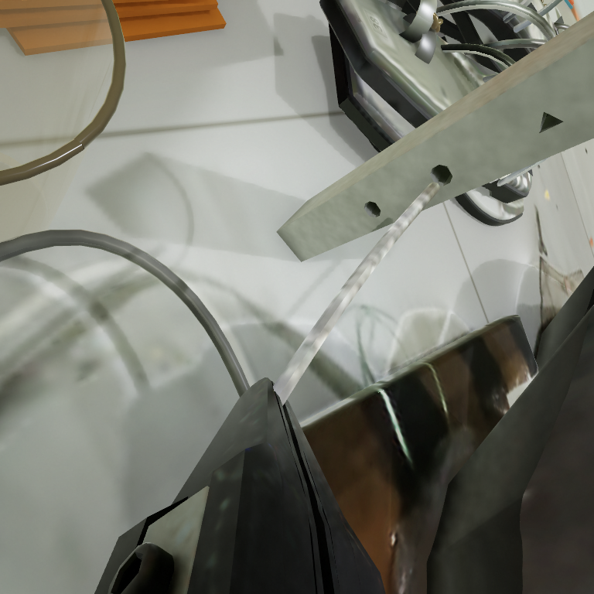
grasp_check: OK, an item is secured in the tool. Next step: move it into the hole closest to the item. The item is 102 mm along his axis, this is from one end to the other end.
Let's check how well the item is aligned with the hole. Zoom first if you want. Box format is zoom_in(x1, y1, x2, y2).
zoom_in(390, 130, 500, 240)
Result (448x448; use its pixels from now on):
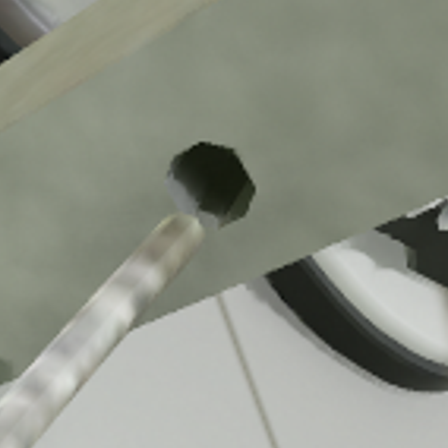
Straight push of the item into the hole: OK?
Not yet. Shift the item 3.6 mm away from the camera. Then push it straight in.
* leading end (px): [182, 233]
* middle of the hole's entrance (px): [209, 186]
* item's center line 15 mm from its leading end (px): [109, 335]
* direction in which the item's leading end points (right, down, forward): [0.56, -0.67, 0.49]
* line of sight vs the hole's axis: 31°
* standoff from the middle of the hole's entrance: 13.2 mm
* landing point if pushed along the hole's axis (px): [234, 154]
